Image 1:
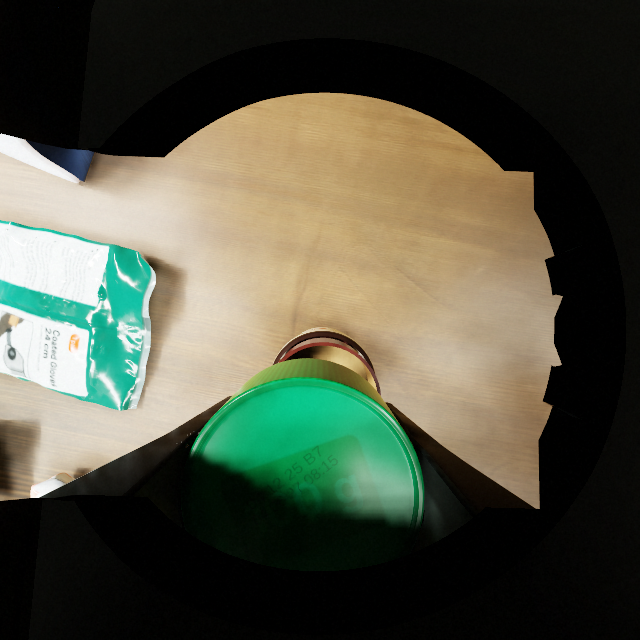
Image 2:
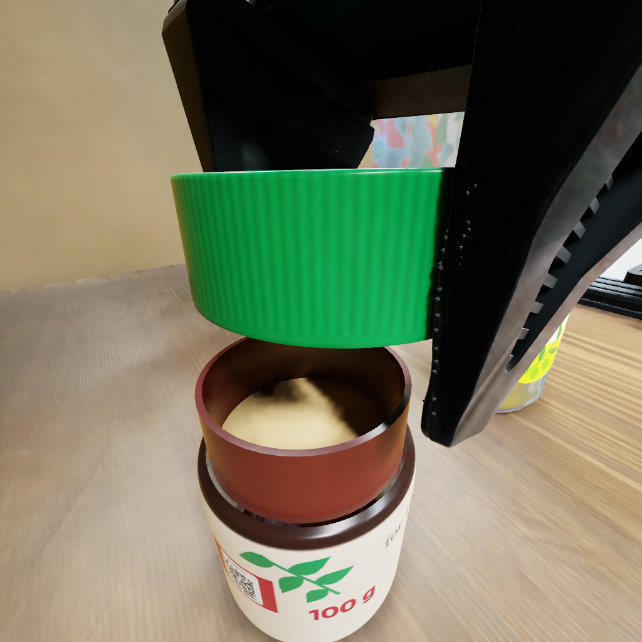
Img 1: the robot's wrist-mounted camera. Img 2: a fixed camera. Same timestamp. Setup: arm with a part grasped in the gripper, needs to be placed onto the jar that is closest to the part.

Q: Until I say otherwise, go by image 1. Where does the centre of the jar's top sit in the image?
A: x=322, y=400
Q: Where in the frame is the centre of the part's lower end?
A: x=307, y=446
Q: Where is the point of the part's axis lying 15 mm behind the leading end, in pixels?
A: x=304, y=475
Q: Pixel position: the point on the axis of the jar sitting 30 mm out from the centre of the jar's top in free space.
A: x=323, y=432
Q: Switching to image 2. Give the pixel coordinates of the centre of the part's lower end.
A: x=338, y=279
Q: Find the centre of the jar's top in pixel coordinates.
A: x=304, y=370
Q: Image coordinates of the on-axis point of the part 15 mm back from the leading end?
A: x=338, y=216
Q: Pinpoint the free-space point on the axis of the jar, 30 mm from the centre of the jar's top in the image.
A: x=299, y=267
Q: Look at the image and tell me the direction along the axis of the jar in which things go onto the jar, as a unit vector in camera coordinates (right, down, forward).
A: [0.02, 0.90, 0.43]
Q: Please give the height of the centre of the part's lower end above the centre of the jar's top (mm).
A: 26.5
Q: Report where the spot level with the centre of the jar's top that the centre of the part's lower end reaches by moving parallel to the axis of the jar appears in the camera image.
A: x=337, y=368
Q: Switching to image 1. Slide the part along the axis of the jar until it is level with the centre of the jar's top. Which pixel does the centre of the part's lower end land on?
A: x=310, y=414
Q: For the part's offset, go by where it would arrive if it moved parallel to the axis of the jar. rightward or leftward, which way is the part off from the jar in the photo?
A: leftward
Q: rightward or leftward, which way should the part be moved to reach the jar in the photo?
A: rightward
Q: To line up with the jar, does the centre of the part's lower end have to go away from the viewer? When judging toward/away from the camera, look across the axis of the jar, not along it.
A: no
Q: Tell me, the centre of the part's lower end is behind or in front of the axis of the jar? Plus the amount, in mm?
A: 7.4 mm behind
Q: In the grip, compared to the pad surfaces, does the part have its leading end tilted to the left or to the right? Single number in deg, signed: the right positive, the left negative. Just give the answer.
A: 0
